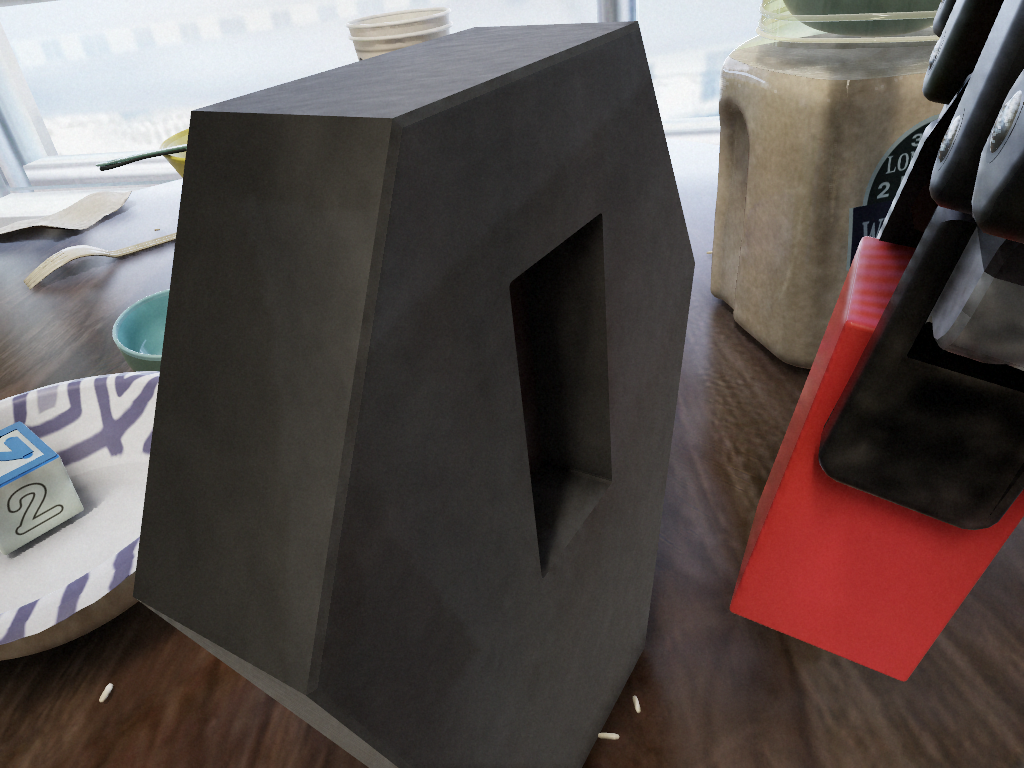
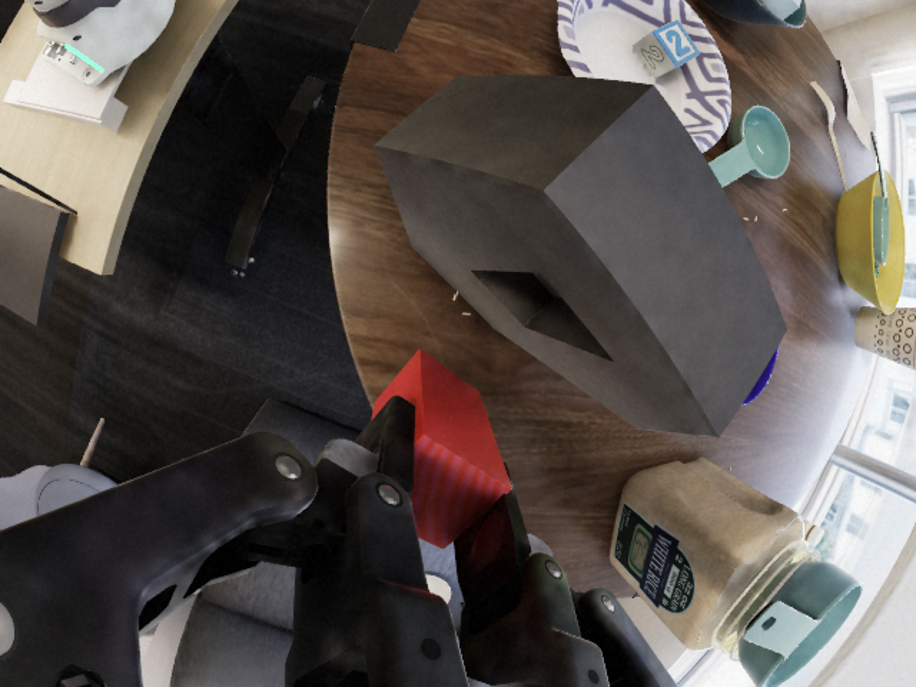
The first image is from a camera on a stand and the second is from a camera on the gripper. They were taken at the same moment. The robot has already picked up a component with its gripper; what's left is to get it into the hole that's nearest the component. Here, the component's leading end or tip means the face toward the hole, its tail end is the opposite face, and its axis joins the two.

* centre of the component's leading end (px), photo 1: (791,434)
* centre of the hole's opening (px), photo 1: (570,403)
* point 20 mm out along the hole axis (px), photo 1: (675,428)
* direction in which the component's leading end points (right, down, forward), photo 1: [-0.90, -0.31, 0.30]
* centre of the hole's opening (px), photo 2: (530,307)
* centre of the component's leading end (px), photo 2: (459,407)
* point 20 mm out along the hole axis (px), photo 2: (486,354)
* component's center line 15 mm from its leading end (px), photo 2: (428,439)
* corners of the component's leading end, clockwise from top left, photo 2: (420,347), (479,391), (513,489), (424,433)
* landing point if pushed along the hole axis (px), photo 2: (541,318)
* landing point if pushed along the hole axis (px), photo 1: (583,386)

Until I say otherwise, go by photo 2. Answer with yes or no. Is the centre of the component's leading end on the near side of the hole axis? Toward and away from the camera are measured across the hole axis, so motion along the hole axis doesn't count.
no

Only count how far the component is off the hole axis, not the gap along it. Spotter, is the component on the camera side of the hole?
No

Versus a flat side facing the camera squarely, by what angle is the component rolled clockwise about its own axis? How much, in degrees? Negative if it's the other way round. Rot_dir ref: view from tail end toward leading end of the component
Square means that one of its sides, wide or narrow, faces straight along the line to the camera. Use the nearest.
23

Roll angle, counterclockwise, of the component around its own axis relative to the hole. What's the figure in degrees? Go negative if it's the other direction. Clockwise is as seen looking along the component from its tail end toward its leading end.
0

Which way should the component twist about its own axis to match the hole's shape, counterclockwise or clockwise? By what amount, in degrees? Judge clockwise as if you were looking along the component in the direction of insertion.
0 degrees

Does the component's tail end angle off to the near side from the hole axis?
no

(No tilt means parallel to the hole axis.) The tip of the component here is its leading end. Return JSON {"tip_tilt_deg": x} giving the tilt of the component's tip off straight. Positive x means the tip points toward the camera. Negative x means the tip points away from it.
{"tip_tilt_deg": 12}

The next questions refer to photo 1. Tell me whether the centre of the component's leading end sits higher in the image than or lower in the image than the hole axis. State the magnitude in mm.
4 mm higher

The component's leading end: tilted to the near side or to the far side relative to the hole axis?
near side

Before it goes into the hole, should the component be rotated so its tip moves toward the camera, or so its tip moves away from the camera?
It should be rotated so its tip moves away from the camera.

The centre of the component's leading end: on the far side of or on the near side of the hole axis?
far side

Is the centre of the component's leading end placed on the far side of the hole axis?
yes
